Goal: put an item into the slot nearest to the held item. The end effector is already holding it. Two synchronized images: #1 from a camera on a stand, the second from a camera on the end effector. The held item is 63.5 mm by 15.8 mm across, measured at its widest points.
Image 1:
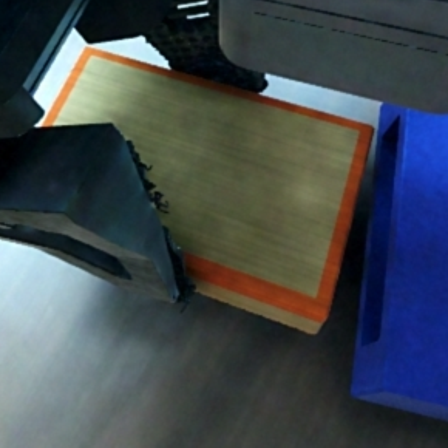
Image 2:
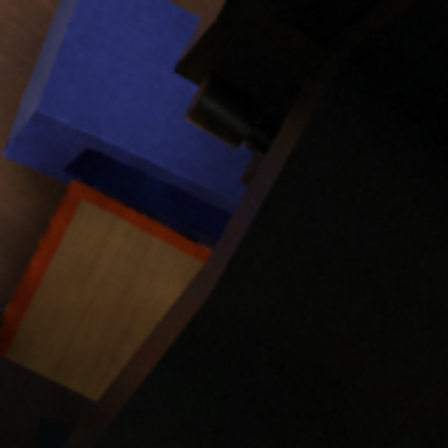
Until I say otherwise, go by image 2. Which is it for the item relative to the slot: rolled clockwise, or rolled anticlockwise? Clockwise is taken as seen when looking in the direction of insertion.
Anticlockwise

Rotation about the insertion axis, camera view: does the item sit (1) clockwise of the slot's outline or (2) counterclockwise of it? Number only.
2

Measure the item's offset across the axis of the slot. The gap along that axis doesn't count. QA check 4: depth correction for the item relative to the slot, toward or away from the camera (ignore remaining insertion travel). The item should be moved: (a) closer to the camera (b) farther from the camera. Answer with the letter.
a

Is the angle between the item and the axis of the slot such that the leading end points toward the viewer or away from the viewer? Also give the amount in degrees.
Toward, 1°

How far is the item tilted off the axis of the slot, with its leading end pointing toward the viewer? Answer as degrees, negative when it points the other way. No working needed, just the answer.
1

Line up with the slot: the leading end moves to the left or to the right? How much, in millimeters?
Right, 0.1 mm
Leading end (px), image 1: (347, 225)
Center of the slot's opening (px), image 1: (380, 227)
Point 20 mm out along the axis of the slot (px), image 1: (308, 212)
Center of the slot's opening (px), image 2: (193, 212)
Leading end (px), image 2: (184, 247)
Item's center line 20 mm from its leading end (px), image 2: (151, 319)
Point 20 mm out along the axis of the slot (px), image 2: (174, 287)
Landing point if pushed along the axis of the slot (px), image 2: (192, 216)
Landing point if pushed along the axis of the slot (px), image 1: (378, 232)

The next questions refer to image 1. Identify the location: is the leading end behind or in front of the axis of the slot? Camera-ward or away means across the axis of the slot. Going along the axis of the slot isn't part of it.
Behind

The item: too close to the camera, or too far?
Too far
